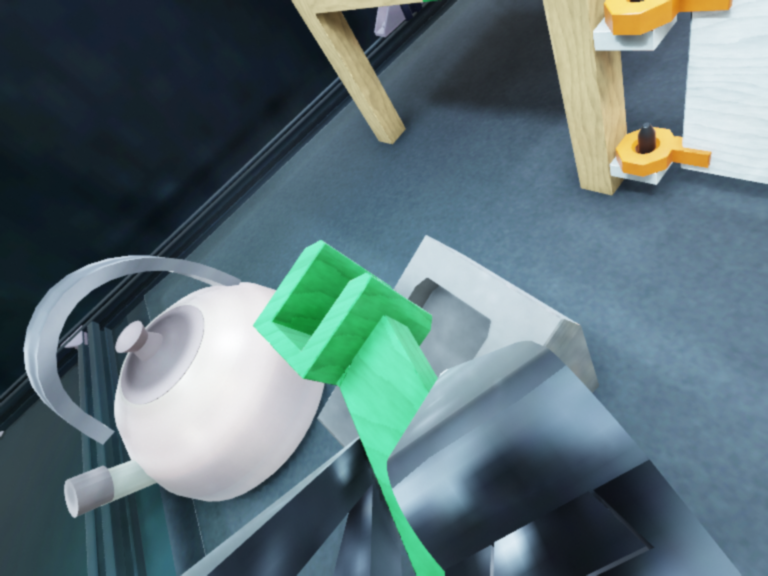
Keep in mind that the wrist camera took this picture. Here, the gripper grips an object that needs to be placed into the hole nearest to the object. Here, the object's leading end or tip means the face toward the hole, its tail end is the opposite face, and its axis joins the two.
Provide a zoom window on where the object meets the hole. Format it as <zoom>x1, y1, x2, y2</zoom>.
<zoom>260, 170, 590, 500</zoom>
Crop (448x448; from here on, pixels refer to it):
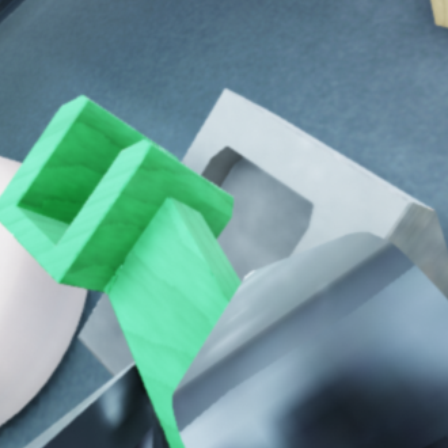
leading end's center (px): (171, 227)
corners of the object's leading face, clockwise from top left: (171, 154), (241, 204), (170, 307), (107, 248)
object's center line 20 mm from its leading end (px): (125, 207)
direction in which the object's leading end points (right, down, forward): [0.48, 0.31, 0.82]
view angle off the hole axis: 25°
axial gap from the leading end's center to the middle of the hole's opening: 4.7 mm
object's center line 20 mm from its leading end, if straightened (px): (121, 224)
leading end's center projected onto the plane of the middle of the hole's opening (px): (181, 228)

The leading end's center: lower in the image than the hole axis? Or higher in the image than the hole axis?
higher

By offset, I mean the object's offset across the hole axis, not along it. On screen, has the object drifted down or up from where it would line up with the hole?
Up

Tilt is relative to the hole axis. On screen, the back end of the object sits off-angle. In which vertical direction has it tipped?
Up

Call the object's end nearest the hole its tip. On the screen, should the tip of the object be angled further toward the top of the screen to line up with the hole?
Yes

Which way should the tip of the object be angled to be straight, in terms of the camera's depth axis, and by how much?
Toward the camera, 2°

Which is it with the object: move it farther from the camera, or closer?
Move it closer to the camera, 12.9 mm.

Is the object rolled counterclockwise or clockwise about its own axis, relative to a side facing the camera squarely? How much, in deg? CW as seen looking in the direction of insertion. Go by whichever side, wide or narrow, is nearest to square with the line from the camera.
clockwise, 13°

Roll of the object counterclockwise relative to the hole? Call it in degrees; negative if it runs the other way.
1
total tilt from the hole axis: 11°
